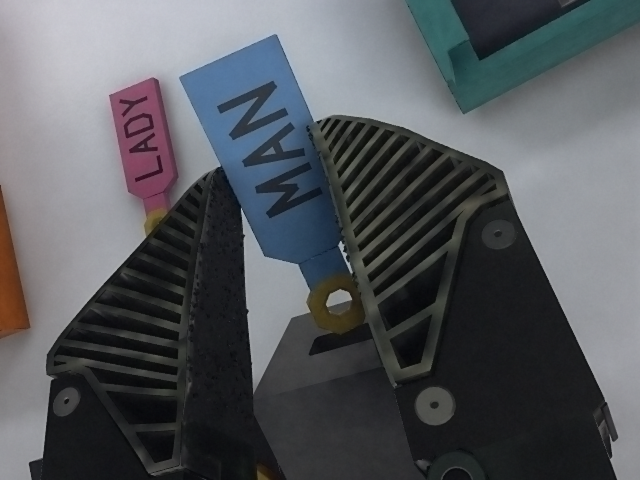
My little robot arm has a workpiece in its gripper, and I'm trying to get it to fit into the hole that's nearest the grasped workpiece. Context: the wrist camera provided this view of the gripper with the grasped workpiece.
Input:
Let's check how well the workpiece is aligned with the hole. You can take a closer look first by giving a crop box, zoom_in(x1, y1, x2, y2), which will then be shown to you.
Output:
zoom_in(180, 80, 540, 440)
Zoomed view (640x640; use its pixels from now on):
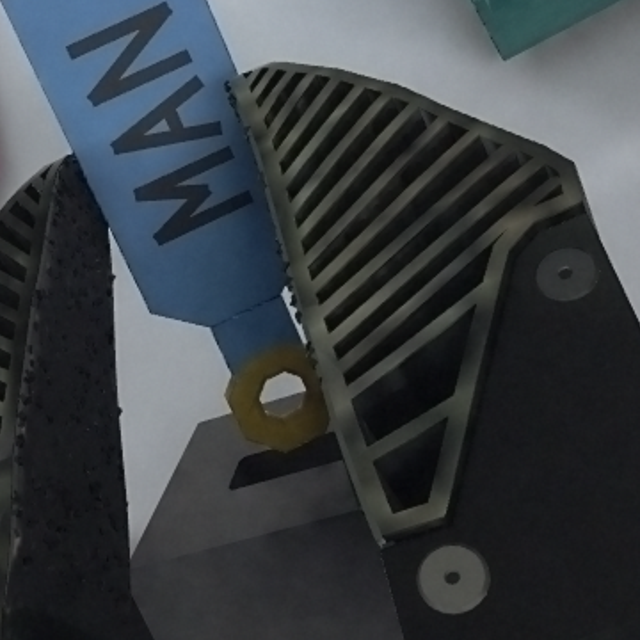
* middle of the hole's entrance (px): (297, 456)
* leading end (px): (303, 439)
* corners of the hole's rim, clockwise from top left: (240, 457), (366, 421), (359, 455), (226, 491)
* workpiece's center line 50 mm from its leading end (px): (145, 90)
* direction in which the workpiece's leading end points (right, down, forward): [0.39, 0.88, 0.28]
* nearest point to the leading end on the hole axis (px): (284, 428)
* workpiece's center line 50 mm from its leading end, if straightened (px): (149, 88)
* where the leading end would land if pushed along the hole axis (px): (315, 467)

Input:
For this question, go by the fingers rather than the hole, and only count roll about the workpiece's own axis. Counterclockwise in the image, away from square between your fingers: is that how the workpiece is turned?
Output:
Yes

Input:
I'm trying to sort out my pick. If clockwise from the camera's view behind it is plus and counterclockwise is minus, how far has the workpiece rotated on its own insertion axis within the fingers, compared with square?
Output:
-16°

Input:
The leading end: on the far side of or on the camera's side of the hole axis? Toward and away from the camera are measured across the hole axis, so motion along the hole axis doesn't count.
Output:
camera's side

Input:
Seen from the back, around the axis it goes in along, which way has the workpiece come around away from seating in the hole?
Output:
Counterclockwise

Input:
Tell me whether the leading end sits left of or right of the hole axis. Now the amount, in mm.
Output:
right, 1.7 mm

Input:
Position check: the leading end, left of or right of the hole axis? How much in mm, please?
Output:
right, 1.7 mm

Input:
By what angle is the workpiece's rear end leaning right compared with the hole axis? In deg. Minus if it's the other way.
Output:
-1

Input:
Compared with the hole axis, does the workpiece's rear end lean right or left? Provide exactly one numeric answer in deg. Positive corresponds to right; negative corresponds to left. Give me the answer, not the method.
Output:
-1
